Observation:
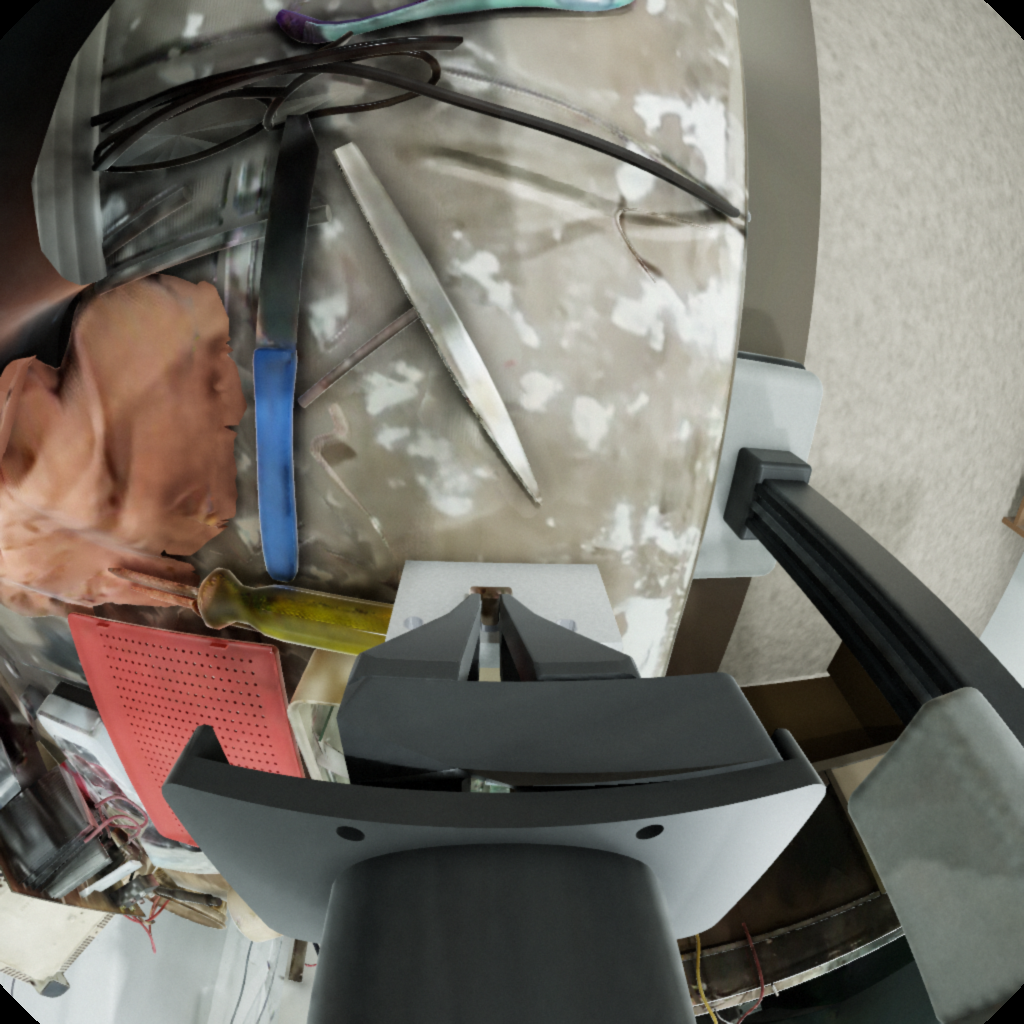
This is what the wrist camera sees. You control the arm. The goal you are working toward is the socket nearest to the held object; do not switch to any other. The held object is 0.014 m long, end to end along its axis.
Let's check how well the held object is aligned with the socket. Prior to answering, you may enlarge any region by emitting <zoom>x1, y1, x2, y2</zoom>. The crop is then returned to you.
<zoom>440, 570, 540, 670</zoom>
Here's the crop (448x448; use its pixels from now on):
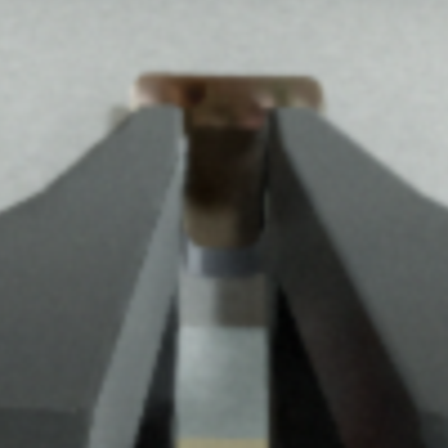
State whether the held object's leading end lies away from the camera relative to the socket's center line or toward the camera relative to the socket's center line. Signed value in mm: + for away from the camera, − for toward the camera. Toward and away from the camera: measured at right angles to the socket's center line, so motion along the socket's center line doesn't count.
-5.0
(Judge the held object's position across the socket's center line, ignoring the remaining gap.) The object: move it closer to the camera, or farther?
Farther
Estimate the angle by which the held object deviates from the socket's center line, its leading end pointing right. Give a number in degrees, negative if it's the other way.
0
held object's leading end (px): [223, 227]
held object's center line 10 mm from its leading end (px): [227, 136]
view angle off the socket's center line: 49 degrees
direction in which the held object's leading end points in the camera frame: [-0.06, 0.81, 0.58]
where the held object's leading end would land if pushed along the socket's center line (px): [221, 289]
